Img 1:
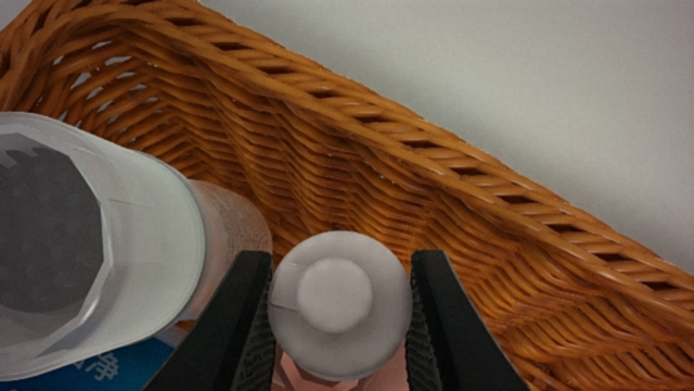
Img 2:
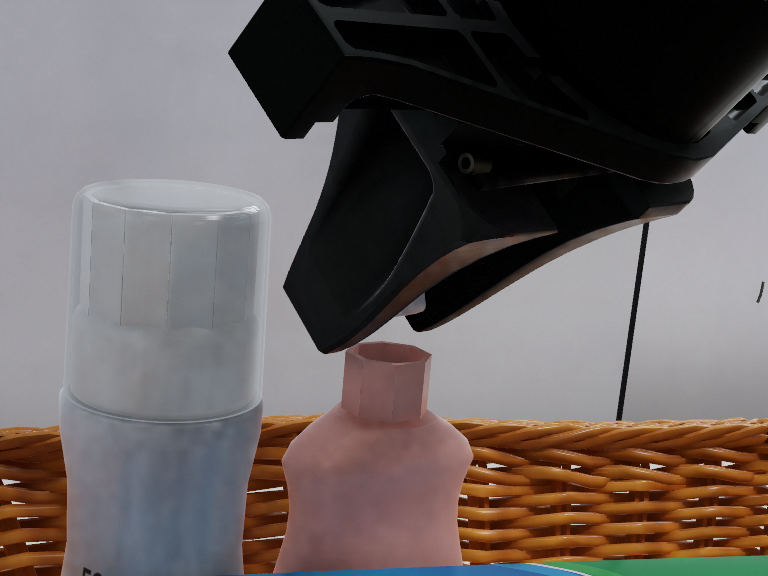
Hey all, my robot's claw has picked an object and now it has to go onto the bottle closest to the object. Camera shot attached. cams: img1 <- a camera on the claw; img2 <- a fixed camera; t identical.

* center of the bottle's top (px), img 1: [323, 358]
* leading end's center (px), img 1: [341, 313]
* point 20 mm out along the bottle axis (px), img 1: [316, 378]
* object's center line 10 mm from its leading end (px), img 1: [340, 304]
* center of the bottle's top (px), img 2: [389, 352]
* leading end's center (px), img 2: [373, 316]
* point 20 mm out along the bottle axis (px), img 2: [397, 268]
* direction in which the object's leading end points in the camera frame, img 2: [0.10, 0.99, 0.04]
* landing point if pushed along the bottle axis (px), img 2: [371, 340]
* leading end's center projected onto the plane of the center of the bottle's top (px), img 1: [342, 310]
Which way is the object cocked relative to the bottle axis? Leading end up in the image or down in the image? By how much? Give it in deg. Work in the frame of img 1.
14.6° down
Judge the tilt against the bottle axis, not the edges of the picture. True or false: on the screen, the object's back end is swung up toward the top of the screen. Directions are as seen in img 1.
True
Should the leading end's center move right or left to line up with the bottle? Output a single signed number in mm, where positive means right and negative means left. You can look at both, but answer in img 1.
-3.9
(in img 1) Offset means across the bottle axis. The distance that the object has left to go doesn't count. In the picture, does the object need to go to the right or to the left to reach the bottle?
It needs to go to the left.
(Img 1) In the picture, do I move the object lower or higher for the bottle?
Move it lower in the picture.
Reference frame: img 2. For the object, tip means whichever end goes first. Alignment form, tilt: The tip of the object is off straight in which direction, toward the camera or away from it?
The tip is off straight by 10.0° toward the camera.
